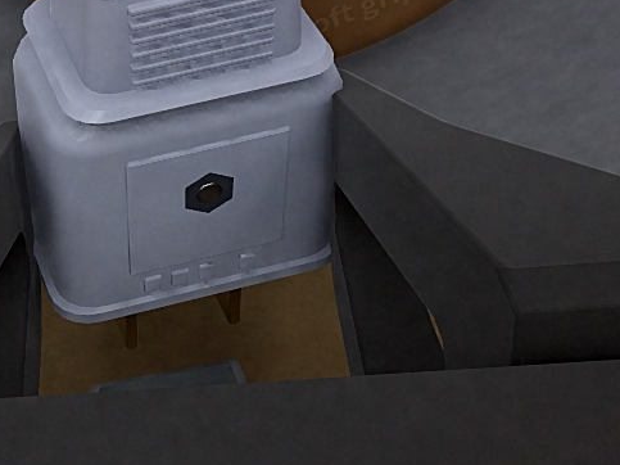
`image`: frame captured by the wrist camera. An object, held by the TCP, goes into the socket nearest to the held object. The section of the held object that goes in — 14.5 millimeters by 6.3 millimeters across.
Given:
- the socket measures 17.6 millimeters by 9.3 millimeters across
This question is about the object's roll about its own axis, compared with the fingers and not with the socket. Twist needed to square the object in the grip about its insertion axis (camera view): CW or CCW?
CW

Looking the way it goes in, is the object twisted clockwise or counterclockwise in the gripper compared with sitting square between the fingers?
It's twisted counterclockwise in the gripper.

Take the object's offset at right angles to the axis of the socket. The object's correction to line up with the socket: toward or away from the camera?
Toward

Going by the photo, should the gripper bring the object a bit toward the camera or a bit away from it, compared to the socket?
A bit toward the camera, 3 mm.

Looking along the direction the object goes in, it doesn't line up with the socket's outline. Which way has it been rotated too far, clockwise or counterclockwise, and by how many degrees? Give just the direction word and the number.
counterclockwise 3.5

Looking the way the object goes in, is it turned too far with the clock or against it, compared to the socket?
Against it

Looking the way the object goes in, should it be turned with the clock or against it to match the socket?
With it
